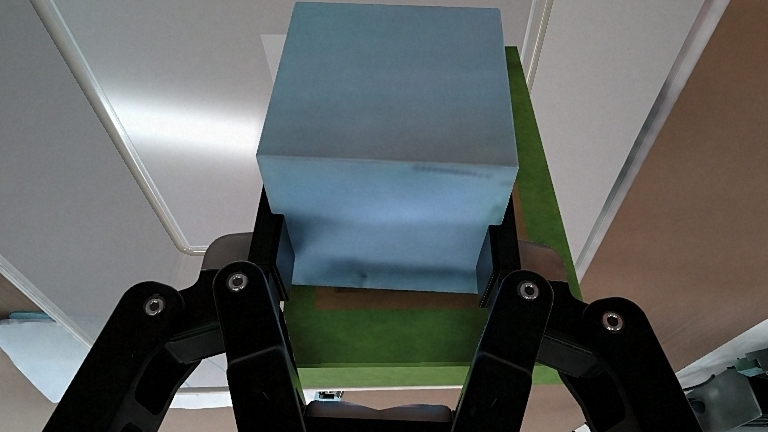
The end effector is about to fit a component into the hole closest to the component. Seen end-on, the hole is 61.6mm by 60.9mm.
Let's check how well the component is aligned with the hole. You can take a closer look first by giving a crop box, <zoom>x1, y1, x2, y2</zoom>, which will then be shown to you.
<zoom>100, 22, 510, 432</zoom>
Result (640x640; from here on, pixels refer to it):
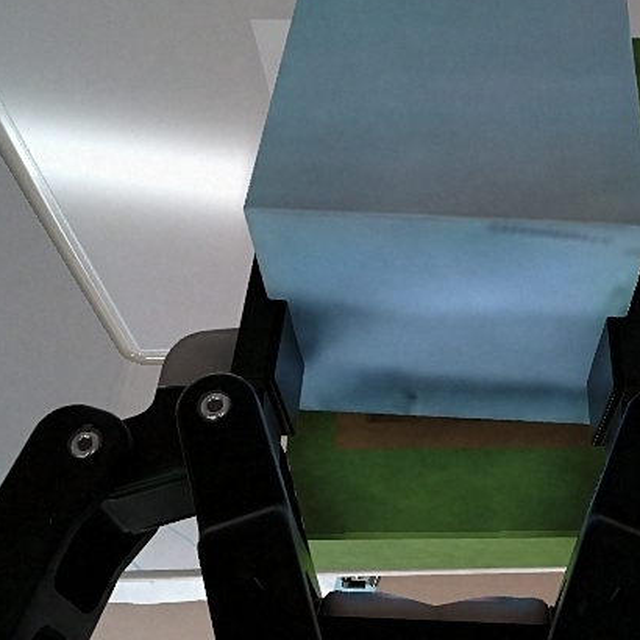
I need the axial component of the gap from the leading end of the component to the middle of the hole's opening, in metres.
0.0058
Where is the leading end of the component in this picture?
[452, 297]
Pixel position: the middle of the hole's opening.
[503, 302]
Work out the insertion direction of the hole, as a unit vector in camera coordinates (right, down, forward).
[-0.01, 0.60, 0.80]
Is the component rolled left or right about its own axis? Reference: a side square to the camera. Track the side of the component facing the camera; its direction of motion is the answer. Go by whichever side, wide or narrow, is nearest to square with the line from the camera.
Left
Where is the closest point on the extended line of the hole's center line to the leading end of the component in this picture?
[505, 287]
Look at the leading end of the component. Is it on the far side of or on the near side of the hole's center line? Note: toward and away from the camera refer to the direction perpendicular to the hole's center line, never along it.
Near side
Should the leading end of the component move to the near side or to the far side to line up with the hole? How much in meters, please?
0.0038 m to the far side
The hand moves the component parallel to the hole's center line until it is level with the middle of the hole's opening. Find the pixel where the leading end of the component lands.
[452, 312]
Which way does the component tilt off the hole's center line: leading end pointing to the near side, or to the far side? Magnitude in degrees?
1° to the far side
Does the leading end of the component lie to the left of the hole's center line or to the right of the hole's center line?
Left
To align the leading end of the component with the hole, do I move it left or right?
Right
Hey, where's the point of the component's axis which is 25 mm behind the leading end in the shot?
[453, 223]
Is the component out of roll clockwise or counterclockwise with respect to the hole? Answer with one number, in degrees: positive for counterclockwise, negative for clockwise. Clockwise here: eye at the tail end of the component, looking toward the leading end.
-4
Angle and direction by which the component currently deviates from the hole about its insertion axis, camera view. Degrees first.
4° clockwise
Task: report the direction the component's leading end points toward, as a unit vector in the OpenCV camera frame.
[0.00, 0.58, 0.81]
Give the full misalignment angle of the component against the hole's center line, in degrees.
1
